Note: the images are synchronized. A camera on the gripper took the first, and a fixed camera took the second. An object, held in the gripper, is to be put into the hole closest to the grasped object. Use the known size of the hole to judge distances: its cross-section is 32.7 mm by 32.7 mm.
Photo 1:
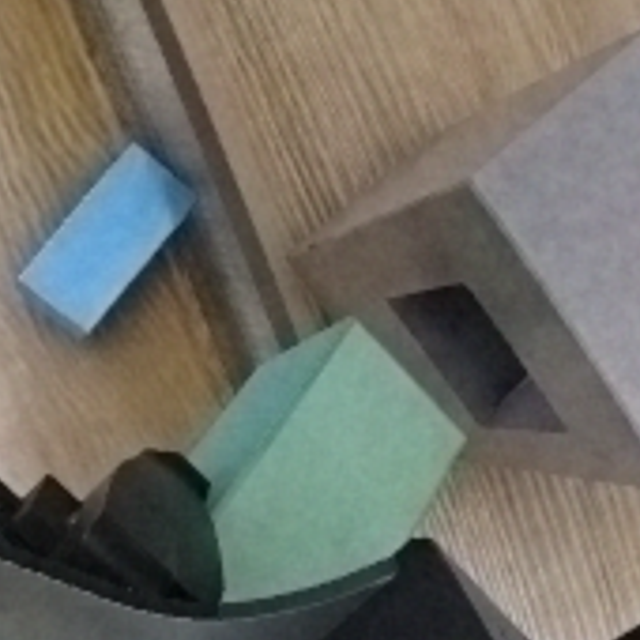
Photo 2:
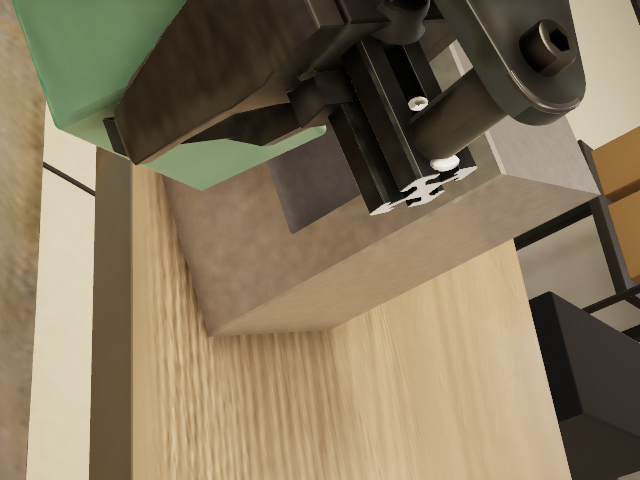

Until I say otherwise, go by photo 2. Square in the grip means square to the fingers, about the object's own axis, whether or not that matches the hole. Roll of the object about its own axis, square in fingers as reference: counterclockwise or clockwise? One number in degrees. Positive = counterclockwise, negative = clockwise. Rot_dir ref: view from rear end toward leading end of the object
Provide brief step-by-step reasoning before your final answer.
Across its leading end, its midline runs from [177, 129] to [303, 68]
Square in the fingers, that would run from [177, 130] to [302, 67]
So it's rolled about 1° clockwise
Answer: -1
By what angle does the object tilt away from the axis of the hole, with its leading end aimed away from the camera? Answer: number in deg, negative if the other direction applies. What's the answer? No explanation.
+22
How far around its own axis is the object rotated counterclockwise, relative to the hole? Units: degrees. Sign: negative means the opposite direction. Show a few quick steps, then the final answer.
Across its leading end, its midline runs from [177, 129] to [303, 68]
Matched to the hole, that would run from [176, 128] to [303, 69]
So it's rolled about 0°
Answer: 0
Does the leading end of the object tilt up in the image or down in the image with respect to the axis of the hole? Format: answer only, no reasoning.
Down
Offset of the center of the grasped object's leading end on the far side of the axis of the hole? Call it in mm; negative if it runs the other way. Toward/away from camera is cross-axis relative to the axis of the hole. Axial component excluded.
+7.8
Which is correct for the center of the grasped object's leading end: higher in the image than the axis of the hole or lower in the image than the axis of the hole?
Higher
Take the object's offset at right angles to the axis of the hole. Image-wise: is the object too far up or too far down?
Too far up
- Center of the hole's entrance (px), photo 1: [473, 362]
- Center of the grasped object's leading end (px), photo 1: [361, 398]
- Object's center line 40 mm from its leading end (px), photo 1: [247, 570]
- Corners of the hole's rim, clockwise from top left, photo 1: [384, 299], [464, 282], [570, 434], [479, 426]
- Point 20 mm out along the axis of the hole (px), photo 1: [397, 433]
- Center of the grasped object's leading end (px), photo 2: [239, 99]
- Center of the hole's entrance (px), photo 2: [321, 138]
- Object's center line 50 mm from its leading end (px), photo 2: [139, 22]
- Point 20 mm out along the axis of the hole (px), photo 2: [263, 126]
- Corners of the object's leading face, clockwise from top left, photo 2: [153, 67], [277, 6], [329, 133], [201, 192]
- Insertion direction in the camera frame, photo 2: [0.60, 0.04, 0.80]
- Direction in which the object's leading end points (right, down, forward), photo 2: [0.24, 0.11, 0.97]
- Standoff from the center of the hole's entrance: 20.3 mm
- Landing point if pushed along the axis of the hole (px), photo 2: [299, 113]
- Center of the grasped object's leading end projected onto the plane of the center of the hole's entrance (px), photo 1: [439, 327]
